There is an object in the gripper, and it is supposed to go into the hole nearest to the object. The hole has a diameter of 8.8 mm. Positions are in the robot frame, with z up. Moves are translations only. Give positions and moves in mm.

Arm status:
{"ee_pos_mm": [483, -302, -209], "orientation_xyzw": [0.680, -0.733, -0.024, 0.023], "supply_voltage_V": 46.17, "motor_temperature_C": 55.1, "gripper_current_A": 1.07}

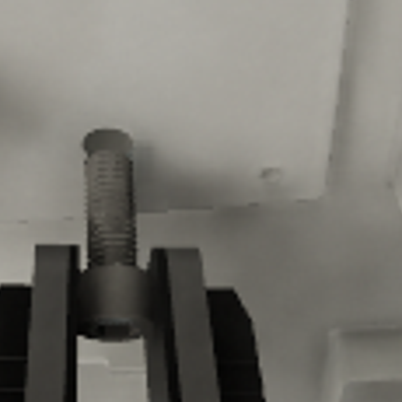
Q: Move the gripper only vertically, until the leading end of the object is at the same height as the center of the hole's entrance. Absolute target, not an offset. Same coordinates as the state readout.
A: [483, -302, -214]

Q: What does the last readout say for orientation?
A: [0.680, -0.733, -0.024, 0.023]

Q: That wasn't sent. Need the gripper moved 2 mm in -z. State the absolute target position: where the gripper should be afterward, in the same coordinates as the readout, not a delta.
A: [483, -302, -211]
